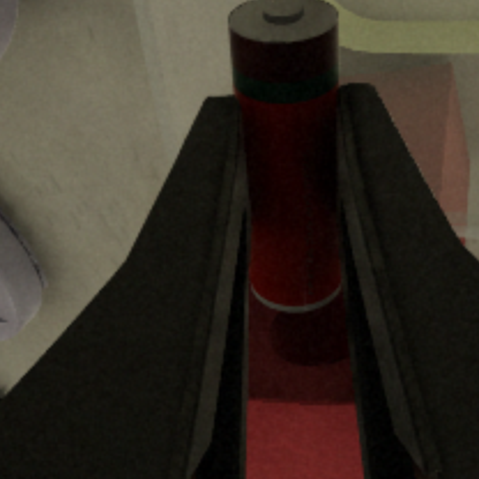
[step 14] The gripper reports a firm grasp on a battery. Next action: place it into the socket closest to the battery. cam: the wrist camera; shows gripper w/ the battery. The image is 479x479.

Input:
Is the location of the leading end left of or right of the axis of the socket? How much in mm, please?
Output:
left, 1 mm
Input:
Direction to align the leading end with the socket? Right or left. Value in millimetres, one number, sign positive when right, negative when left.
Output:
1
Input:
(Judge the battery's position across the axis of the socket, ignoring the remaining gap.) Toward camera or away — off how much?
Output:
3 mm away from the camera.
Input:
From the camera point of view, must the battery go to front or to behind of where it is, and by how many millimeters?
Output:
To front, 3 mm
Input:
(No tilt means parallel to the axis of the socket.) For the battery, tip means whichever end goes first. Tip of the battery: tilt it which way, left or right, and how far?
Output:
11° to the right
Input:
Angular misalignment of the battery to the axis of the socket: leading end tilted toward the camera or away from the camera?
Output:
away
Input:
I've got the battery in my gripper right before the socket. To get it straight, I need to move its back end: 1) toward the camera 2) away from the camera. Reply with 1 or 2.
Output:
2
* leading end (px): (296, 282)
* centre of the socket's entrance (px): (320, 327)
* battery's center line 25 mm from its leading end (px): (290, 163)
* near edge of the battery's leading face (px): (306, 312)
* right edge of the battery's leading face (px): (340, 273)
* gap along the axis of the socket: 9 mm
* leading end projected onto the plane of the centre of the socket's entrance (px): (309, 317)
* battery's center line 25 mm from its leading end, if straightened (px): (256, 165)
